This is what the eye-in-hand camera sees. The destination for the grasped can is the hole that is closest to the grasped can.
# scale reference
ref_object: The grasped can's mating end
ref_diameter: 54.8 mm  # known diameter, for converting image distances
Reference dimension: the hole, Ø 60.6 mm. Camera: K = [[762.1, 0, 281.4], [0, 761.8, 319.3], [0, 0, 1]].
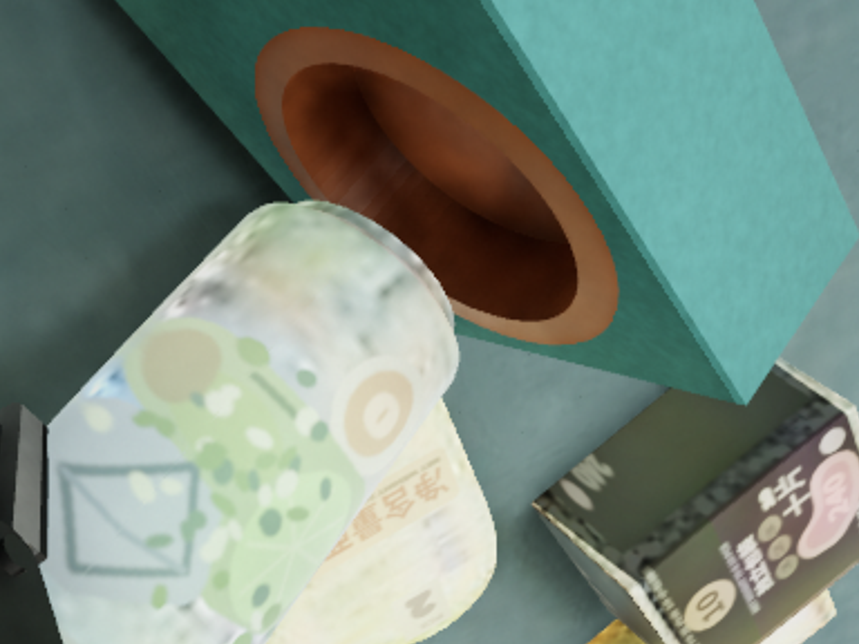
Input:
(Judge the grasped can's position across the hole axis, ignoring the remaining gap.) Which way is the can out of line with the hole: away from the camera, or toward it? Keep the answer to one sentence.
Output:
It is out of line away from the camera.
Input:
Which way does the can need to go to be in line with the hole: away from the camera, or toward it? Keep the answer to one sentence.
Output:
It needs to go toward the camera.
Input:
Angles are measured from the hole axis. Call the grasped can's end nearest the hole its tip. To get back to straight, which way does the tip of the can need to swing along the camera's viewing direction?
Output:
Toward the camera
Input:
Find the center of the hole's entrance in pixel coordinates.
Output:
(417, 205)
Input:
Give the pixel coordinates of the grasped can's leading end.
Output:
(366, 277)
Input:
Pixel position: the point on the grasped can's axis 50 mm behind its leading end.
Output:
(216, 459)
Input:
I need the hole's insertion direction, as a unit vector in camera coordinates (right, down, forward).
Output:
[0.63, -0.75, 0.19]
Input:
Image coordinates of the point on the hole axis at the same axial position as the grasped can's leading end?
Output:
(398, 227)
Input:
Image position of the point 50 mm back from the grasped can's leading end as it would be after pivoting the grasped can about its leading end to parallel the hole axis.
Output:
(213, 461)
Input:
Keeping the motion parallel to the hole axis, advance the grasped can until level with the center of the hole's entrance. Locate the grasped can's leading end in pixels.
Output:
(381, 258)
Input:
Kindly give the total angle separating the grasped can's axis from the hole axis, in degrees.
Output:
9°
